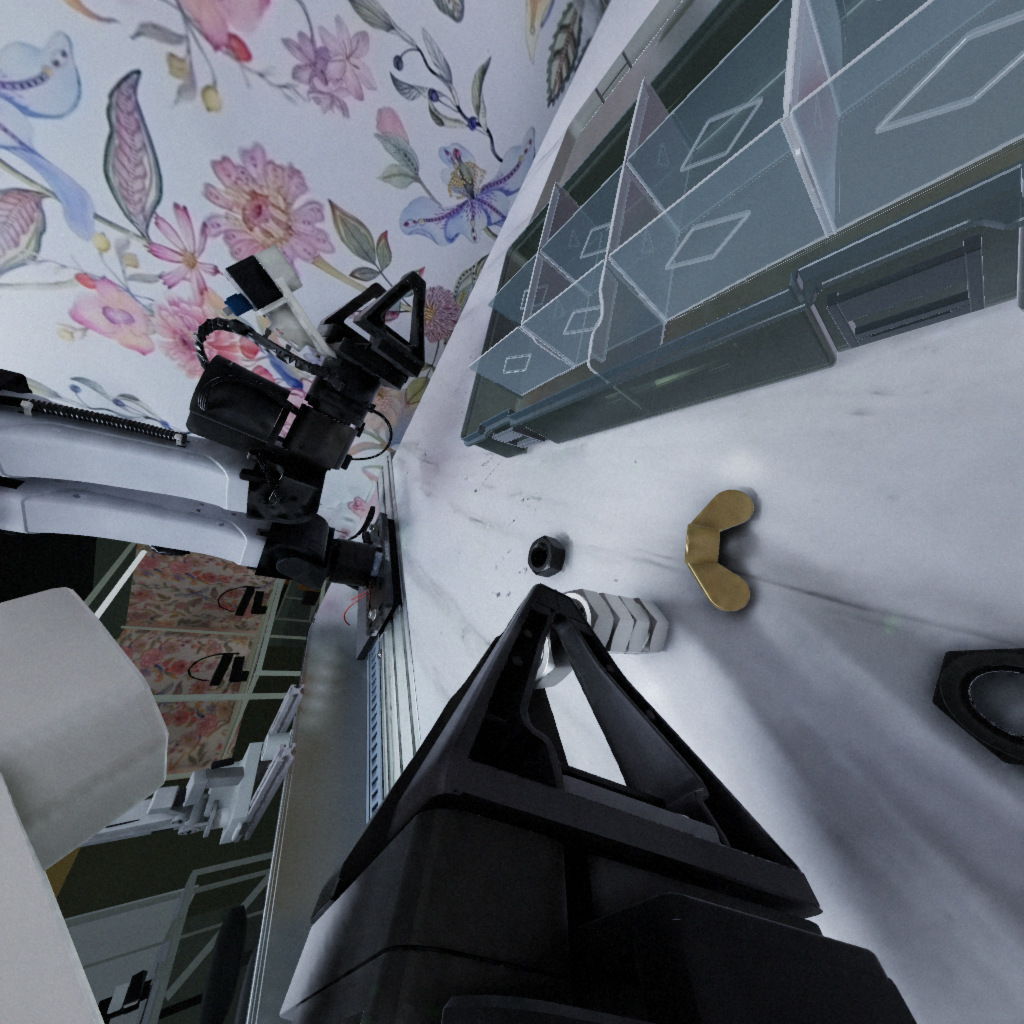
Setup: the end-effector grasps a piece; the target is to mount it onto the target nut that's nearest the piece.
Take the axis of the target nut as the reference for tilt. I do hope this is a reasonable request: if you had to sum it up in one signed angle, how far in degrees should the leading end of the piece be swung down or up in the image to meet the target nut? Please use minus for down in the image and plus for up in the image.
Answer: -5°

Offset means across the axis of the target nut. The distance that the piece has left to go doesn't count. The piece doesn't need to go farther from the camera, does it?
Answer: Yes, it does.

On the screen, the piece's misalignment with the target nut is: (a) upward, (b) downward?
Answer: (b) downward

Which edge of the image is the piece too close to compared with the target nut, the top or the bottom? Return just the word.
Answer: bottom
